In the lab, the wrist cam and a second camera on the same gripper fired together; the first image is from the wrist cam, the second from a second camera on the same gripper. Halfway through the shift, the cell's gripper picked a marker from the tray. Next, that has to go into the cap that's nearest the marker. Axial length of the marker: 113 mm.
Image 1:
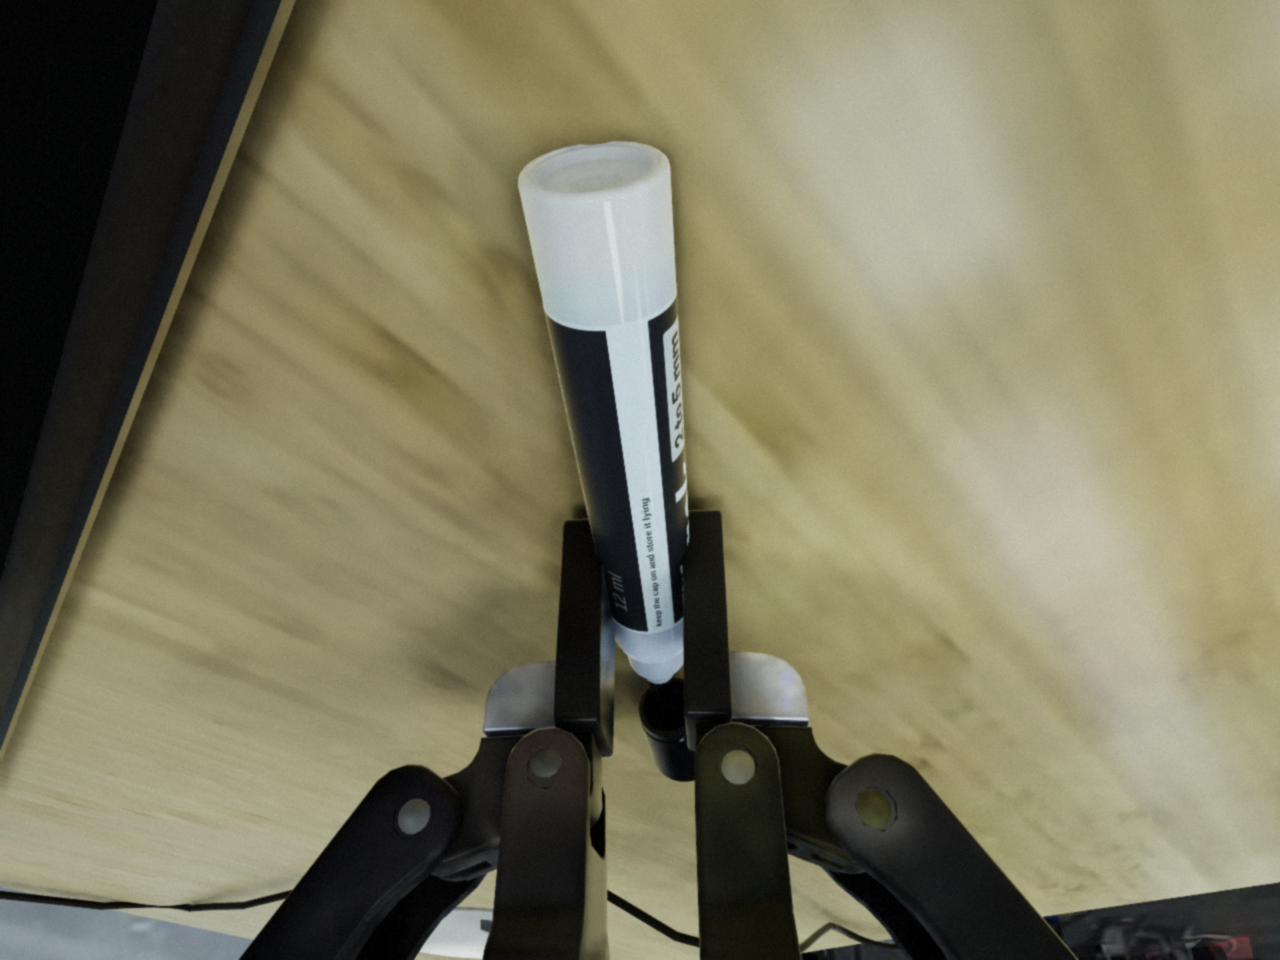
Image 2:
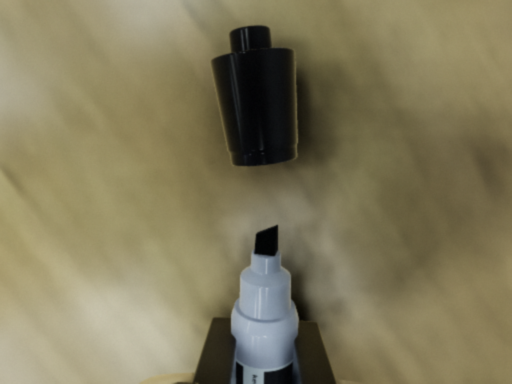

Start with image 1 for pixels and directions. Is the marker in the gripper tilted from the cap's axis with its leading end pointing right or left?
Left
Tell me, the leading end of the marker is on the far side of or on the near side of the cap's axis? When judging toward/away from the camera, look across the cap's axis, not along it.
Near side
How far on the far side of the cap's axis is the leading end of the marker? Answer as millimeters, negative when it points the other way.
-3.0
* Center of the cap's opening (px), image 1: (669, 705)
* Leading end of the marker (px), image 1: (657, 687)
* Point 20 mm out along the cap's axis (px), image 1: (651, 662)
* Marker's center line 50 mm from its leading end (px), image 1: (636, 535)
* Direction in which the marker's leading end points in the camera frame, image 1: [0.09, 0.73, 0.68]
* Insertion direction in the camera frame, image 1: [0.22, 0.68, 0.69]
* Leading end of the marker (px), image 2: (270, 225)
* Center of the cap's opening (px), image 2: (264, 160)
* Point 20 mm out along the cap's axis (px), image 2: (273, 243)
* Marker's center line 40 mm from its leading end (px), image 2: (266, 373)
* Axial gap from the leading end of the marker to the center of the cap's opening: 14.5 mm
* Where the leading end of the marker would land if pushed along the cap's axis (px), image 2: (263, 162)
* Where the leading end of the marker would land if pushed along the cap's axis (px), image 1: (669, 717)
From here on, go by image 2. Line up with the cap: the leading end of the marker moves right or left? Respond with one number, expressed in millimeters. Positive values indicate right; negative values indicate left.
0.2
